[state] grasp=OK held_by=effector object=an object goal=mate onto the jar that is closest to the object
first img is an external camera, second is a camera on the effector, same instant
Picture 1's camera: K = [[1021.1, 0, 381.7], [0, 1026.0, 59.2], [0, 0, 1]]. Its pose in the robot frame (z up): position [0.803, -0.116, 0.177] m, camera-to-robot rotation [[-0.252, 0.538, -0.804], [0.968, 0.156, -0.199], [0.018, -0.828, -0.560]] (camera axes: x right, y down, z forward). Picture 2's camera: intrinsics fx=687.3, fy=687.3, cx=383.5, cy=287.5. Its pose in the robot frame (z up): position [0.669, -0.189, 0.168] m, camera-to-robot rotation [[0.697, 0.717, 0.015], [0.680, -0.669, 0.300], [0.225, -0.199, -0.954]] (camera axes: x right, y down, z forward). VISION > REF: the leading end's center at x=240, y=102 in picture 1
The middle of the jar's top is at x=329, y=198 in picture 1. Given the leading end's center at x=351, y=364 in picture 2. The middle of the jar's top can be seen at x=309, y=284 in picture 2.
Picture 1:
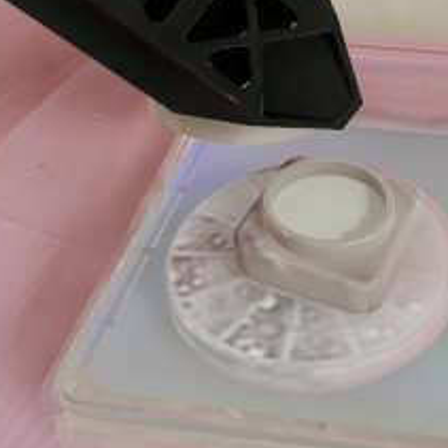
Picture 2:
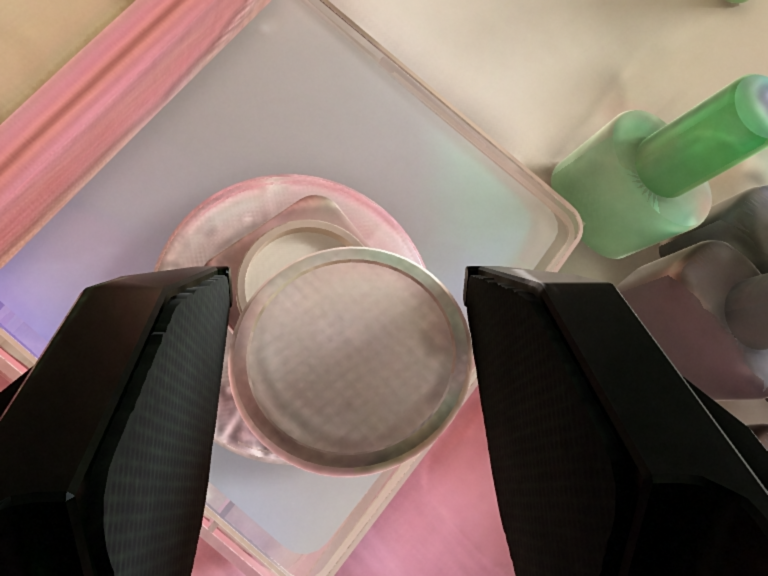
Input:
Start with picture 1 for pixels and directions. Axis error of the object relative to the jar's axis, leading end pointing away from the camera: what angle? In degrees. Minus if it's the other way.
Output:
-11
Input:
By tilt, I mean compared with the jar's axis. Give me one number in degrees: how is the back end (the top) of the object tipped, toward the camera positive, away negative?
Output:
-11°
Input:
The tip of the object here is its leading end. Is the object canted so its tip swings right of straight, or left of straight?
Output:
Left
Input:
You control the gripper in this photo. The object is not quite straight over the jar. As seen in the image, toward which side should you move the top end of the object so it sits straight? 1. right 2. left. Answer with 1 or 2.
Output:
2
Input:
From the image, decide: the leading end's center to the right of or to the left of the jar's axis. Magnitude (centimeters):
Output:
left, 1.50 cm
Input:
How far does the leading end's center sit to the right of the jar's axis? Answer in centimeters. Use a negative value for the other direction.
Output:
-1.50
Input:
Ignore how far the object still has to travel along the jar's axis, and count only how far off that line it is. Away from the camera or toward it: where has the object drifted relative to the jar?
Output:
Toward it
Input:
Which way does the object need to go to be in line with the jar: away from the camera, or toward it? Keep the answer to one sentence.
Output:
It needs to go away from the camera.
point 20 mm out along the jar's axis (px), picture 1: x=327, y=114
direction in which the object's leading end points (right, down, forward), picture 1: [-0.07, 0.92, 0.38]
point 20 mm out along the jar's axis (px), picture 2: x=324, y=257
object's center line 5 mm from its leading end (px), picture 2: x=352, y=355
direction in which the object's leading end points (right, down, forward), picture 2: [-0.07, 0.34, 0.94]
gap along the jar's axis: 3.05 cm
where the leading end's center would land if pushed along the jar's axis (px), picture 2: x=320, y=380
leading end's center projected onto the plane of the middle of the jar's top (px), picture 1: x=250, y=236
